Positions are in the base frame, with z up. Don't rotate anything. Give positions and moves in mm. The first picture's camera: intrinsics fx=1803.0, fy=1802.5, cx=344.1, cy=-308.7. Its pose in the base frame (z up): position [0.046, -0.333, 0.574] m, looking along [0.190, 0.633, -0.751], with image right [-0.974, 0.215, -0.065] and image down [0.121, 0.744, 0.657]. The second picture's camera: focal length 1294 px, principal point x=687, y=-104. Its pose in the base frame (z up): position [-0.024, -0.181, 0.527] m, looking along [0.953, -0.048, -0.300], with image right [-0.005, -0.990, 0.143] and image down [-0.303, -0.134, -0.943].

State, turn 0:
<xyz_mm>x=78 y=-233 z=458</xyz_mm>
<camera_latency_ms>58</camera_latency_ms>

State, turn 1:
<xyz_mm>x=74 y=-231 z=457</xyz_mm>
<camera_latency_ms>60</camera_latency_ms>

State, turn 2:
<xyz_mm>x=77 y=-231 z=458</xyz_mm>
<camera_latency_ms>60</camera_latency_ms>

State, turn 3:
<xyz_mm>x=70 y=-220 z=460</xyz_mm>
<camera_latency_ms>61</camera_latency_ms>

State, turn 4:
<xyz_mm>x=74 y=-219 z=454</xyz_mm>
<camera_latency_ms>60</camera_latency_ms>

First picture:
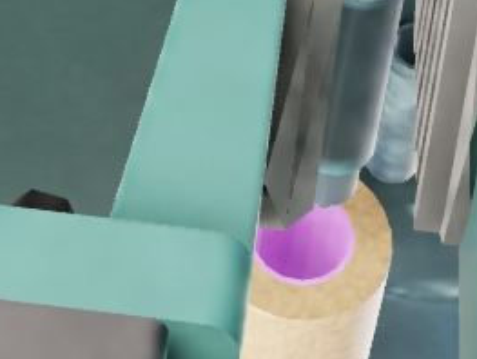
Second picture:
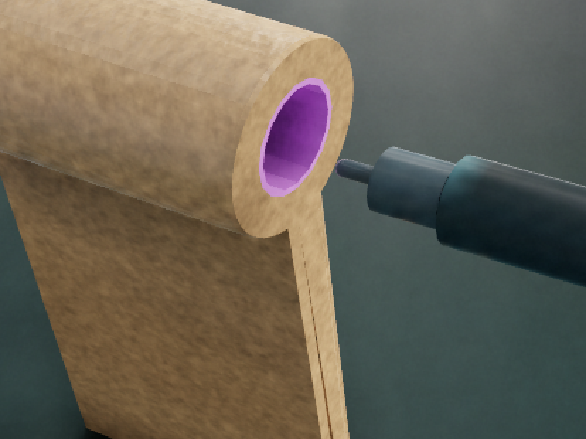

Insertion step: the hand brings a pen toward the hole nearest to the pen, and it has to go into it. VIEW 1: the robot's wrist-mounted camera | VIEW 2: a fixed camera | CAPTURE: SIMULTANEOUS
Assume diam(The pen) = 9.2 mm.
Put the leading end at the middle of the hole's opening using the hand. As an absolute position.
x=78 y=-214 z=454
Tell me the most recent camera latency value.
60 ms
